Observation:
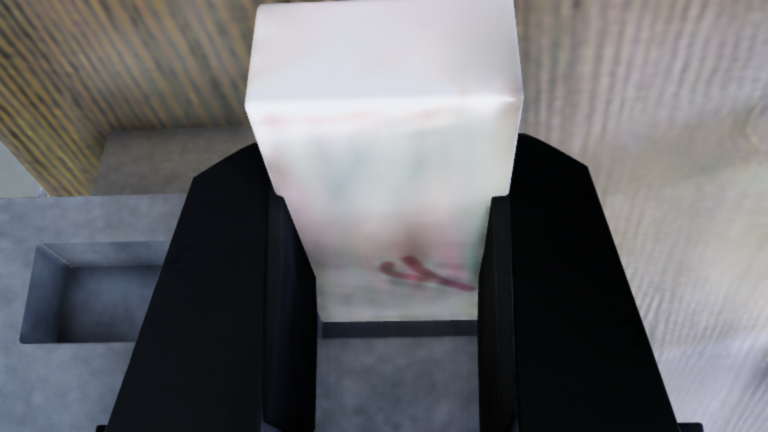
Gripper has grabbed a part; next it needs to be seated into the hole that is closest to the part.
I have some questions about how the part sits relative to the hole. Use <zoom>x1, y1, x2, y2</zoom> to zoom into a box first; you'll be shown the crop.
<zoom>210, 2, 640, 432</zoom>
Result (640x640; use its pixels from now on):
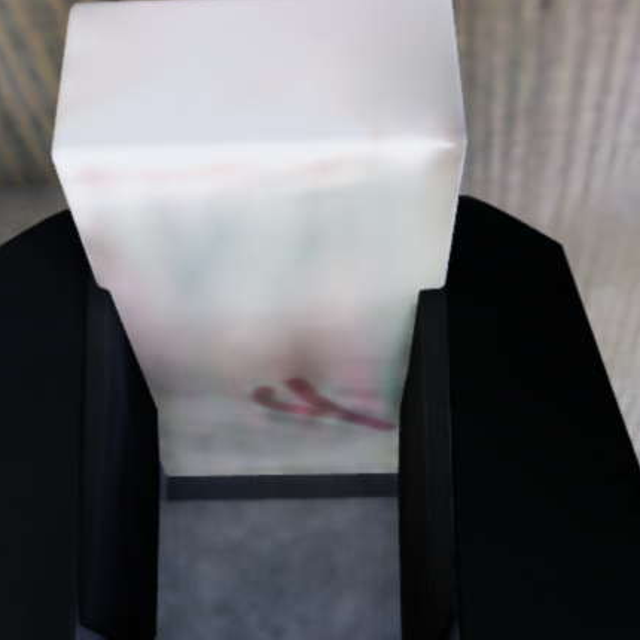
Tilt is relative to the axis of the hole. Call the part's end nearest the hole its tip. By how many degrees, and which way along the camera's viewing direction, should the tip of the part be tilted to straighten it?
7° away from the camera
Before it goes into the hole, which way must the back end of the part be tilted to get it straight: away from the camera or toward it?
The back end must be tilted 7° toward the camera.
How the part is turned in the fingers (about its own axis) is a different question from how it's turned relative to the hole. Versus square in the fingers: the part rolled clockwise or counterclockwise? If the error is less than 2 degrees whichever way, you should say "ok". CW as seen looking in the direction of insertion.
ok
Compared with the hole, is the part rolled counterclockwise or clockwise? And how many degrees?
0 degrees
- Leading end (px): (289, 417)
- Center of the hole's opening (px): (290, 420)
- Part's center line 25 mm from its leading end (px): (280, 309)
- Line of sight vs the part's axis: 25 degrees
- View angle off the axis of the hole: 18 degrees
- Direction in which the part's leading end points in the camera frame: [0.06, 0.50, 0.86]
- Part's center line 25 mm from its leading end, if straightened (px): (281, 338)
